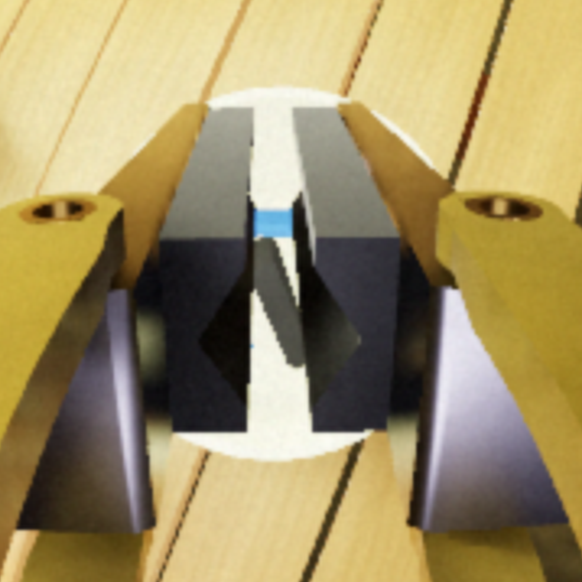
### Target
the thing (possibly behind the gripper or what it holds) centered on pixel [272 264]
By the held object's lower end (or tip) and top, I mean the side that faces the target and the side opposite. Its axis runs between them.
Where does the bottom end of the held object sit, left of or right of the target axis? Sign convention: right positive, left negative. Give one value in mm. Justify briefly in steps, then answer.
Lower end at [273, 226], target at [272, 264]
Gap along the axis ≈ 55.8 mm
Pushed straight in, it lands at [295, 285]
Its miss has a component of 22.4 px right
Scale that way ≈ 4.05 px/mm
Offset = 22.4 / 4.05 = 5.5 mm
=> 5.5
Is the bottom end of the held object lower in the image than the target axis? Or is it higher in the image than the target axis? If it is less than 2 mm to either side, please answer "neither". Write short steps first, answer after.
Lower end at [273, 226], target at [272, 264]
Gap along the axis ≈ 55.8 mm
Pushed straight in, it lands at [295, 285]
Its miss has a component of 21.7 px down in the image
Scale that way ≈ 3.98 px/mm
Offset = 21.7 / 3.98 = 5.5 mm
=> Lower
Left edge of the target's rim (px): [98, 268]
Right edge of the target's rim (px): [454, 260]
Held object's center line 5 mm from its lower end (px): [273, 218]
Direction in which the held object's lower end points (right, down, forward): [0.01, 0.18, 0.98]
